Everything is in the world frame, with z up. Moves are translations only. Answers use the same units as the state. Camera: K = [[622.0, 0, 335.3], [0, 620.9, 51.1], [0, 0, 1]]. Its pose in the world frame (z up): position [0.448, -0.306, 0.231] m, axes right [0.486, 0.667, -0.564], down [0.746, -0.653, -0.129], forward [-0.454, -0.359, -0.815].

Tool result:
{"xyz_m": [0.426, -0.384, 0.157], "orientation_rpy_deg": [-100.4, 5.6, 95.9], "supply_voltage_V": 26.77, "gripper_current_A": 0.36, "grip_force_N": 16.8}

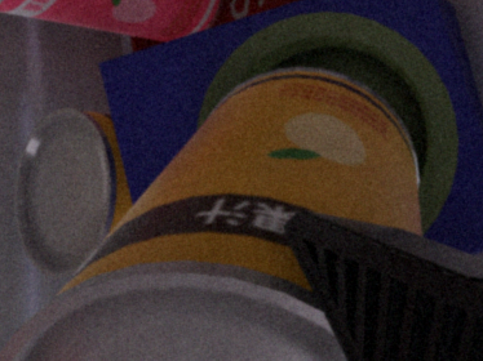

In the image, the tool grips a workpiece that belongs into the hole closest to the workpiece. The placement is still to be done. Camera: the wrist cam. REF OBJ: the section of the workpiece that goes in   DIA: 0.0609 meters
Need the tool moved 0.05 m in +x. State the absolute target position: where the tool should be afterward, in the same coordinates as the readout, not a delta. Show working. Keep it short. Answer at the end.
Now at [0.426, -0.384, 0.157]
Move by [0.050, 0.000, 0.000]
x: 0.426 + 0.050 = 0.476
y: -0.384 + 0.000 = -0.384
z: 0.157 + 0.000 = 0.157
So: [0.476, -0.384, 0.157]

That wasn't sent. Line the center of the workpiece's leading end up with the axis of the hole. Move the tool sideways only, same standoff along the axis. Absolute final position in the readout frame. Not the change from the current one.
[0.420, -0.376, 0.155]
